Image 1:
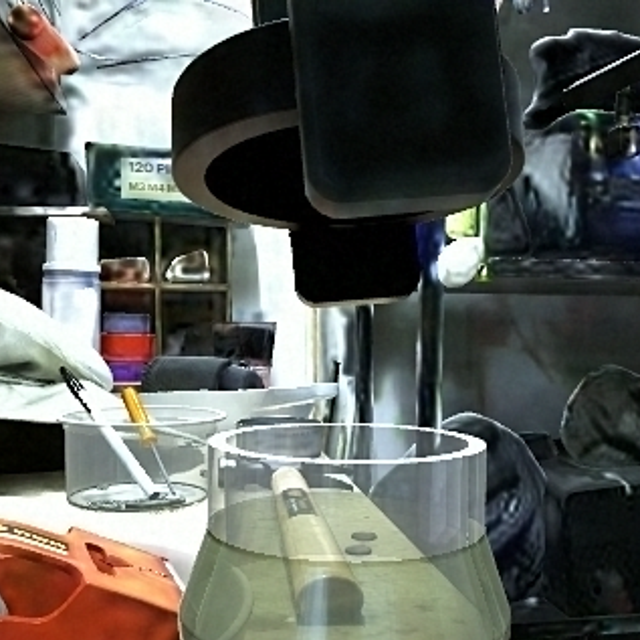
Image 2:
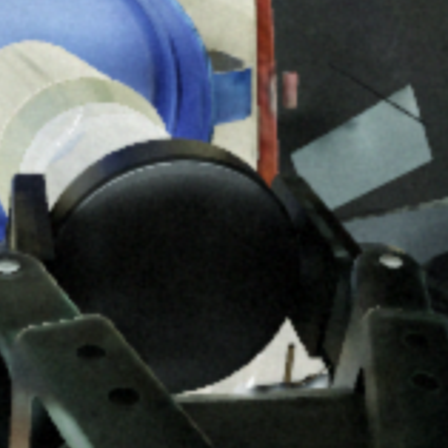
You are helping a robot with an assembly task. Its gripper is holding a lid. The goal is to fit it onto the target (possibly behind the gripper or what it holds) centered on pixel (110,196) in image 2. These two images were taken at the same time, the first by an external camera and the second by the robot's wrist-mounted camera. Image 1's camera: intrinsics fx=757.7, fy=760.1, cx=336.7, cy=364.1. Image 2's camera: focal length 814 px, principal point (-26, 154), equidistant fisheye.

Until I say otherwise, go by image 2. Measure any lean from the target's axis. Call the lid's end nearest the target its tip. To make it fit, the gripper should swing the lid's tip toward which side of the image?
Left
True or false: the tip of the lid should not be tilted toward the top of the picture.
True
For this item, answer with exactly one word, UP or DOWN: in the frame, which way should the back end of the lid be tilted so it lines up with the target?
UP
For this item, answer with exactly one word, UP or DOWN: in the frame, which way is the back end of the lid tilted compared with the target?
DOWN
